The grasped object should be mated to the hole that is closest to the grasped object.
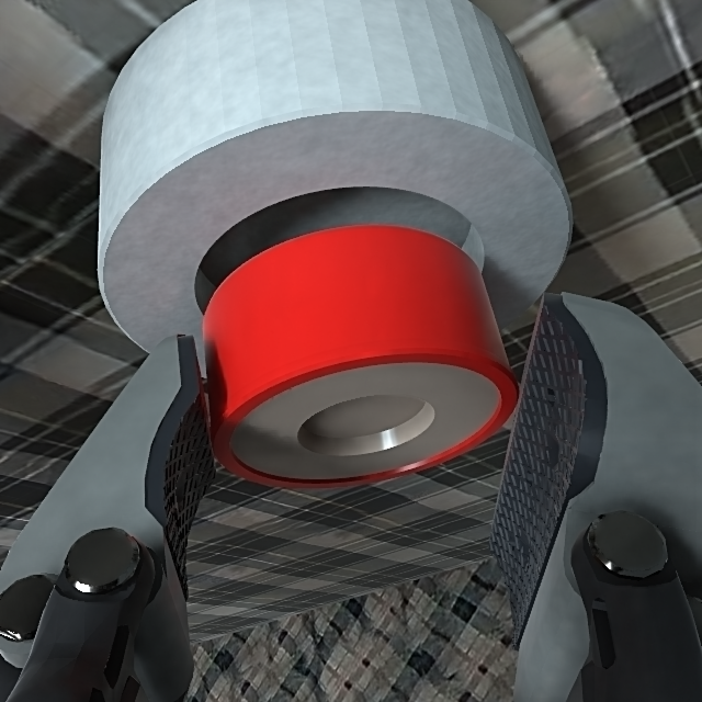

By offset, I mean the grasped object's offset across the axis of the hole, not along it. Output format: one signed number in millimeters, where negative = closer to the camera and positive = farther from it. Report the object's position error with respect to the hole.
3.9
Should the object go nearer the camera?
Yes
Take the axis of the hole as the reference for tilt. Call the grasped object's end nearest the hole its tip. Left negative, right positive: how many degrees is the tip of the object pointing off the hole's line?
-2°
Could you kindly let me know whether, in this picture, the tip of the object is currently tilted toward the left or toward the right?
The tip is tilted toward the left.
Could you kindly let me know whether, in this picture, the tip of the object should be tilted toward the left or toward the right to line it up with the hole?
The tip should be tilted toward the right.
